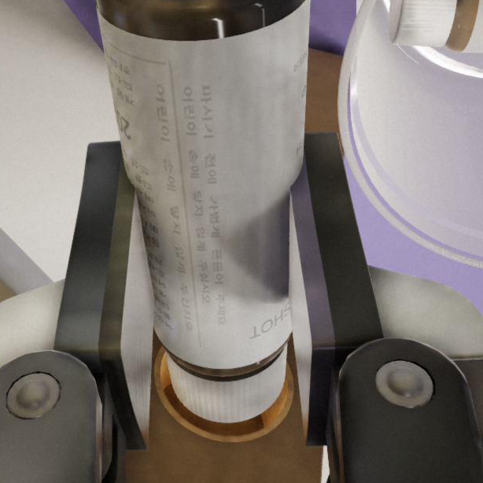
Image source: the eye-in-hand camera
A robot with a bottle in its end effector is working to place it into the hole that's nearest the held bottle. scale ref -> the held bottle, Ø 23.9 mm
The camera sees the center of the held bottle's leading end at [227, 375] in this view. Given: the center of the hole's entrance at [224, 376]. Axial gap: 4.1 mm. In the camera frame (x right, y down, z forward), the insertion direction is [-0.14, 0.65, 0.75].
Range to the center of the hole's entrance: 13.8 cm
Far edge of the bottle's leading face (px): [242, 332]
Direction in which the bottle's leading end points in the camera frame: [0.09, 0.70, 0.71]
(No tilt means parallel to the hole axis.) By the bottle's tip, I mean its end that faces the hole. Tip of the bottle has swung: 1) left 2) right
2
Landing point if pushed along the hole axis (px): [223, 386]
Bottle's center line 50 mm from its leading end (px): [213, 159]
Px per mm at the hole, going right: 5.2
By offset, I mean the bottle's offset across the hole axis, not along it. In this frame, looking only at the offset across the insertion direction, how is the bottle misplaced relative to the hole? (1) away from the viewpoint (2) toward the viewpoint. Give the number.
2
